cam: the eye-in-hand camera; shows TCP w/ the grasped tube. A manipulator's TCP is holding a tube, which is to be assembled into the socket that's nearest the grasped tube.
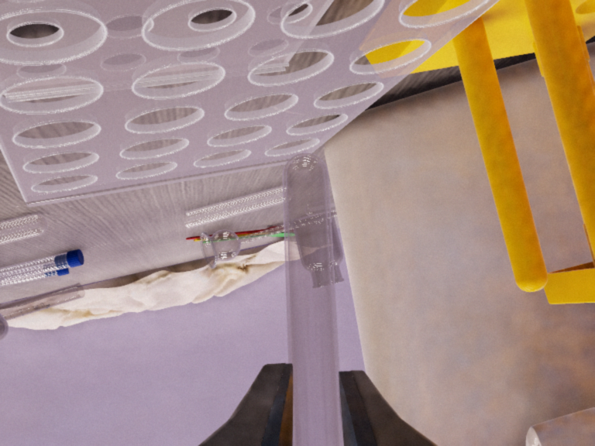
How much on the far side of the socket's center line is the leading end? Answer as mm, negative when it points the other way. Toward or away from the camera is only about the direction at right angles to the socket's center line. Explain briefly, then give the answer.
Leading end at (304, 154), socket at (292, 147)
Gap along the axis ≈ 2.8 mm
Pushed straight in, it lands at (302, 144)
Its miss has a component of 1.4 px closer to the camera
Scale that way ≈ 0.83 px/mm
Offset = 1.4 / 0.83 = 1.7 mm
Answer: -1.7
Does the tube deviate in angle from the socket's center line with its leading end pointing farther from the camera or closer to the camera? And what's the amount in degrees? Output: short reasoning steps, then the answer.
If it were straight, the tube would be seen about 79° from end-on
It's seen about 66° from end-on
Its tail end leans 79 - 66 = 13° closer to the camera, so its leading end points farther from the camera
Answer: 13° farther
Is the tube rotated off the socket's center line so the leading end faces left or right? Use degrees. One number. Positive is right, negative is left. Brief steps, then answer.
Leading end at (304, 154)
50 mm back along its center line: (313, 354)
If it were straight, that would be at (351, 348)
The difference has a component of 37.7 px left
At about 4.2 px/mm, that's 37.7 / 4.2 = 9.0 mm
Its tail end leans asin(9.0 / 50) = 10° that way, so its leading end points right
Answer: 10
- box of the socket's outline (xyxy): [266, 139, 318, 155]
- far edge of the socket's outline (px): (293, 153)
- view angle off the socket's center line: 78°
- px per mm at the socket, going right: 3.9
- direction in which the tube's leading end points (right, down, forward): [-0.04, -0.95, 0.31]
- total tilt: 17°
